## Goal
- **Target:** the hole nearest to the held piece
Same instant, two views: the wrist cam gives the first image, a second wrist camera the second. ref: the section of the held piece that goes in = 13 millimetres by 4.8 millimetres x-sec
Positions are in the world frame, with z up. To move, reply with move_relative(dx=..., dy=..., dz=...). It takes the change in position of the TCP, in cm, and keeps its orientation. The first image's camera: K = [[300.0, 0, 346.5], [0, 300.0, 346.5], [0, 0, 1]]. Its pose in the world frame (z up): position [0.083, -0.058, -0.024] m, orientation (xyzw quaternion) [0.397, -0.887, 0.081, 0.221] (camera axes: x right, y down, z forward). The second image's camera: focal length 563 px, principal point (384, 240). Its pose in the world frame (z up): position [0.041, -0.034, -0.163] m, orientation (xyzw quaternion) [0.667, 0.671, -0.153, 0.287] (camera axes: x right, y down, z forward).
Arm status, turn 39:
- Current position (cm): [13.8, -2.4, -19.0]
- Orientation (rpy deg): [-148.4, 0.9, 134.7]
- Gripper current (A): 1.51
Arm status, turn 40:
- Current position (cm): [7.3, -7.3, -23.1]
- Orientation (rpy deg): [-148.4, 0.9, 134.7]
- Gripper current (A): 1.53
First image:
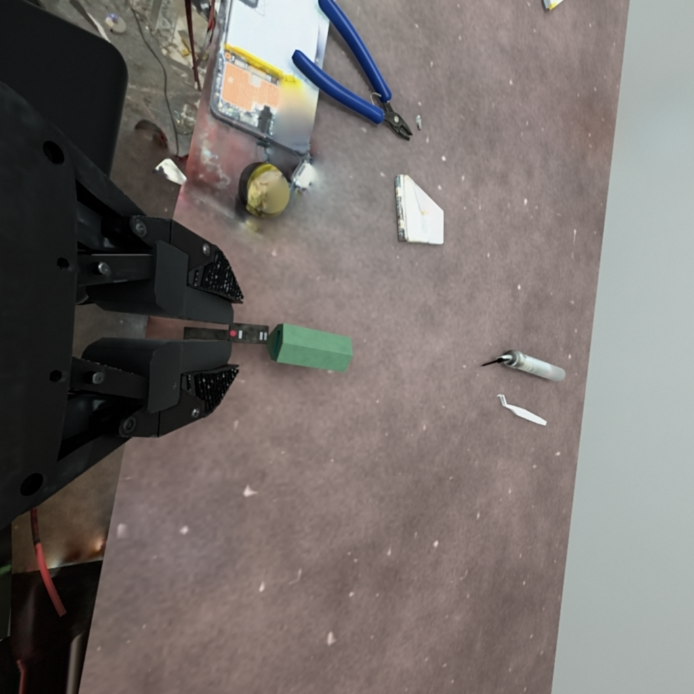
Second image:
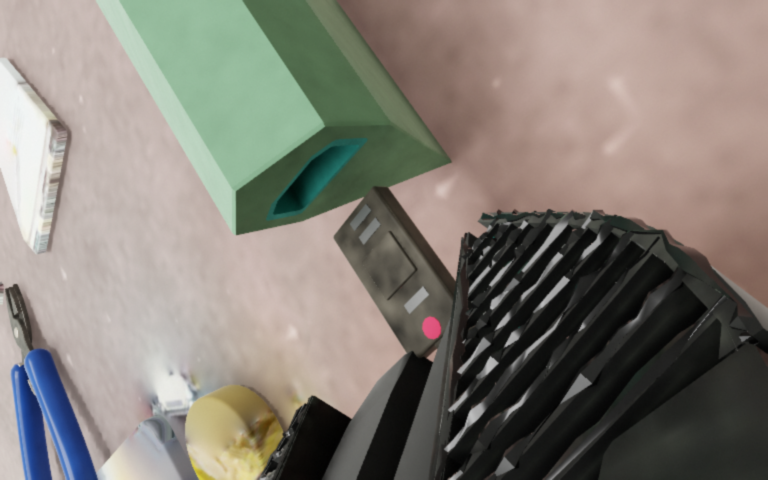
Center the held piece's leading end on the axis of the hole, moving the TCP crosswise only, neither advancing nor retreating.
move_relative(dx=-0.3, dy=0.3, dz=1.1)
